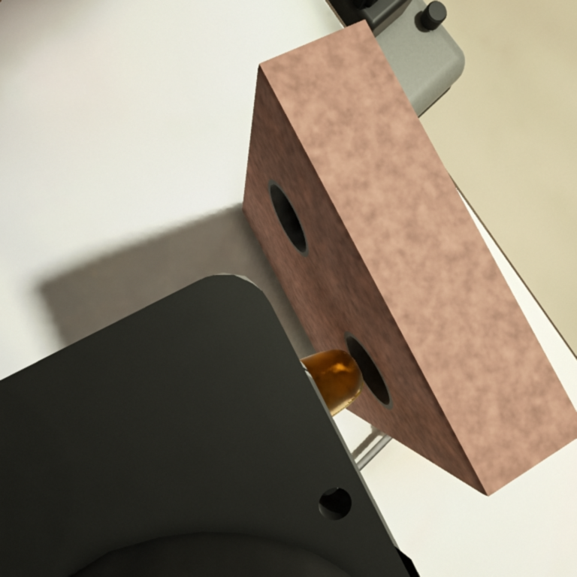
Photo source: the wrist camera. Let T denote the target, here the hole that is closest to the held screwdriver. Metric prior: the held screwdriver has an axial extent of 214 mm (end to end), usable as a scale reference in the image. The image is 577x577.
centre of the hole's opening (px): (367, 370)
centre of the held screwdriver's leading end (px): (356, 366)
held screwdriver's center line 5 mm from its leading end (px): (344, 373)
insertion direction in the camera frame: [0.88, -0.45, 0.17]
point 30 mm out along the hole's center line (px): (288, 414)
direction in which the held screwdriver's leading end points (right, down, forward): [0.88, -0.44, 0.14]
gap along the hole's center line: 0.8 mm
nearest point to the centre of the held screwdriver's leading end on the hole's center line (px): (365, 371)
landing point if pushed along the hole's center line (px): (358, 365)
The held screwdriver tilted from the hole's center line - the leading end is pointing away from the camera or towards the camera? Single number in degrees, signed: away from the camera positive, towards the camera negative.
-1
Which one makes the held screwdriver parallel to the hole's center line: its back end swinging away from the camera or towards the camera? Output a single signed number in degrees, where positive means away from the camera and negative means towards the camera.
-1
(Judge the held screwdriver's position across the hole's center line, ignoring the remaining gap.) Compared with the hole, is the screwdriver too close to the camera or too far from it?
Too far
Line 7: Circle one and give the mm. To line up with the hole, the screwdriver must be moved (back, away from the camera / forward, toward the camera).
Forward, toward the camera, 7.6 mm
